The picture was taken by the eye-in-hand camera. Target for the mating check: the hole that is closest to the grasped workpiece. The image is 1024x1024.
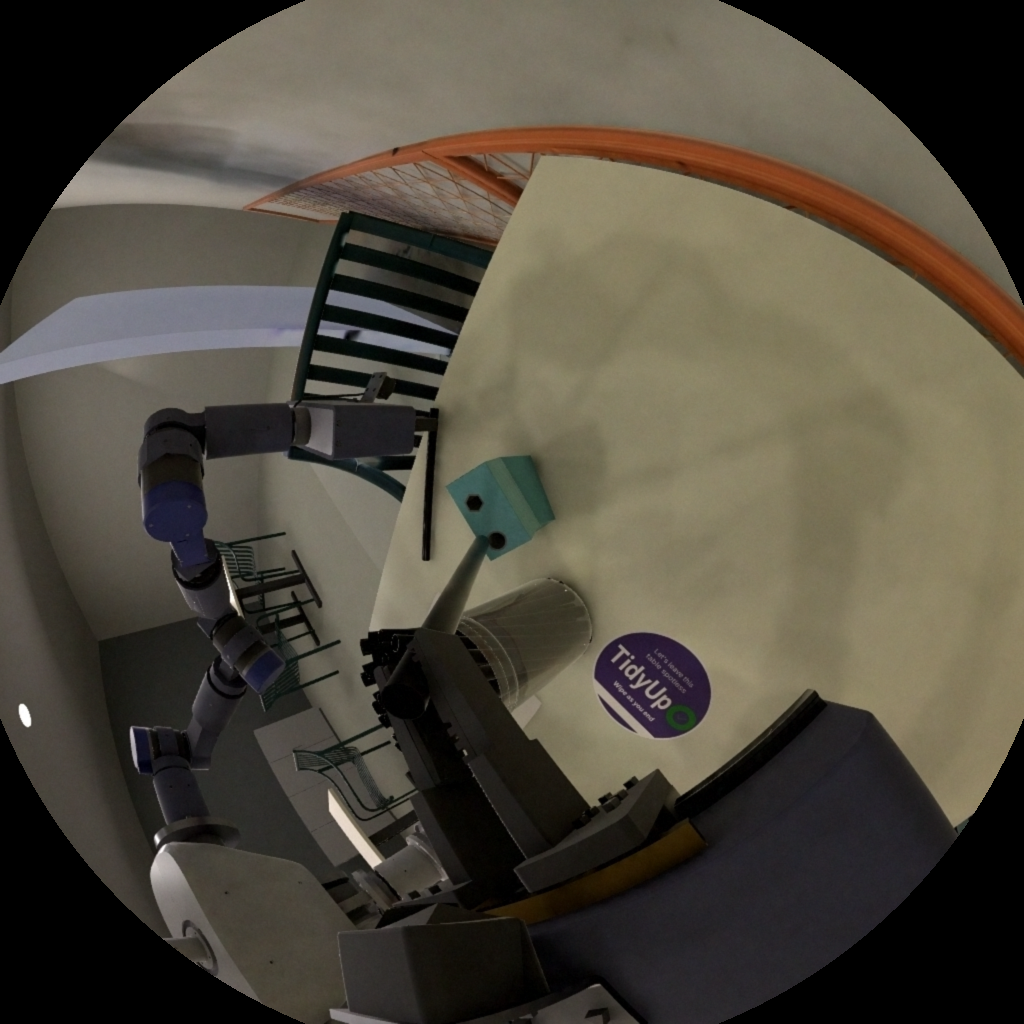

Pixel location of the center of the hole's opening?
(496, 540)

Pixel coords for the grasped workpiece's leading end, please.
(481, 542)

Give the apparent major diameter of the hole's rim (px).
17

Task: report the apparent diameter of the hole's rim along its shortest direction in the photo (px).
16

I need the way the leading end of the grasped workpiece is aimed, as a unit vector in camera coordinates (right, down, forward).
[0.02, -0.12, 0.99]

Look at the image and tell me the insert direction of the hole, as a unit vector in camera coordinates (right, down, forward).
[0.19, -0.21, 0.96]

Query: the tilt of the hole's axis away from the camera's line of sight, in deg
21

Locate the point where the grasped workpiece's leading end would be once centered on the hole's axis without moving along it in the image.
(490, 548)

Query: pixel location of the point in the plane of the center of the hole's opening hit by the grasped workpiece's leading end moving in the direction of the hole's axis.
(488, 535)

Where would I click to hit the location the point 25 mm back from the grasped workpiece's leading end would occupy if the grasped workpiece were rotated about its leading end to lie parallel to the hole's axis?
(471, 553)

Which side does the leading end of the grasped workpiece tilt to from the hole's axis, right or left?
Left

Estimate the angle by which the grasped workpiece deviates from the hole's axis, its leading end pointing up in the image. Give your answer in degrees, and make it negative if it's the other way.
-5

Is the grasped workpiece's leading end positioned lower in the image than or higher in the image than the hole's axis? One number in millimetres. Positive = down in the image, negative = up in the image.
-4

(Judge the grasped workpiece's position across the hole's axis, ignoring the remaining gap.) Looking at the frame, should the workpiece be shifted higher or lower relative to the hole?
Lower

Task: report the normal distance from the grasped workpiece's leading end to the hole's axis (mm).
8
